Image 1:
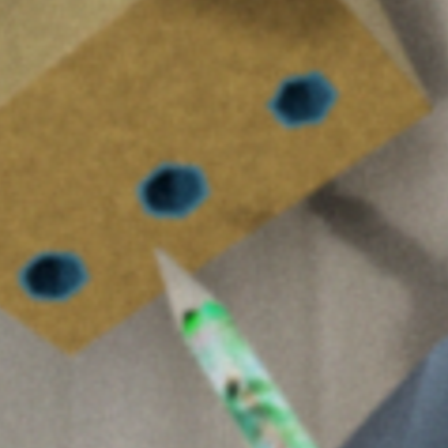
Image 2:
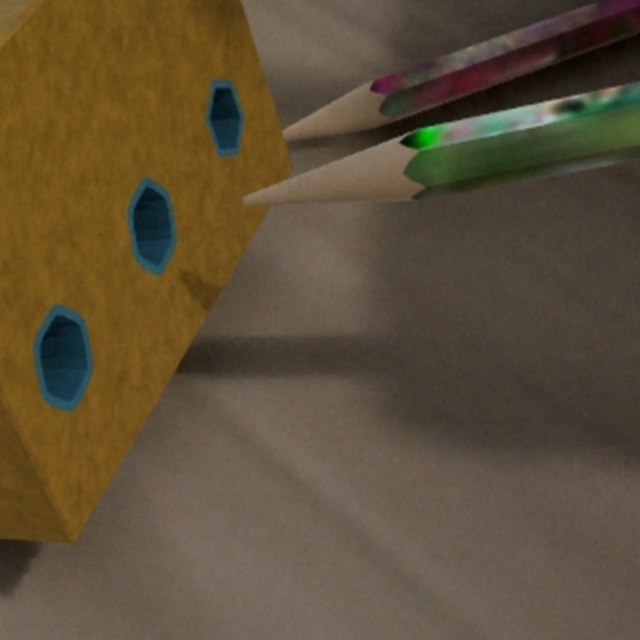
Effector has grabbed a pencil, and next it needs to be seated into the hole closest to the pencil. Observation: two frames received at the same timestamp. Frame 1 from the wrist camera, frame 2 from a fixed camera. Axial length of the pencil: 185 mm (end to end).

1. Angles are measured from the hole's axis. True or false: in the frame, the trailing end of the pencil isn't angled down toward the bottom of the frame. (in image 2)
True

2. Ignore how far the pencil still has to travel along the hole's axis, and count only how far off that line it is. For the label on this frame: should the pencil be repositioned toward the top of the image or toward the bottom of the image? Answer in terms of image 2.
Bottom

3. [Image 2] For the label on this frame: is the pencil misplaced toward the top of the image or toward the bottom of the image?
Top

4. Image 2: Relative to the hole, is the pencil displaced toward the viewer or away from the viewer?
Toward the viewer

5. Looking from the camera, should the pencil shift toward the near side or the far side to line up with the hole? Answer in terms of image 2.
Far side

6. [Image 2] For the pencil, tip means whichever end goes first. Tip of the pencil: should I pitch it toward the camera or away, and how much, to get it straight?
Away, 11°

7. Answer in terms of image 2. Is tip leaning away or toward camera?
toward

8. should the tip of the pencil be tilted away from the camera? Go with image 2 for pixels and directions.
yes
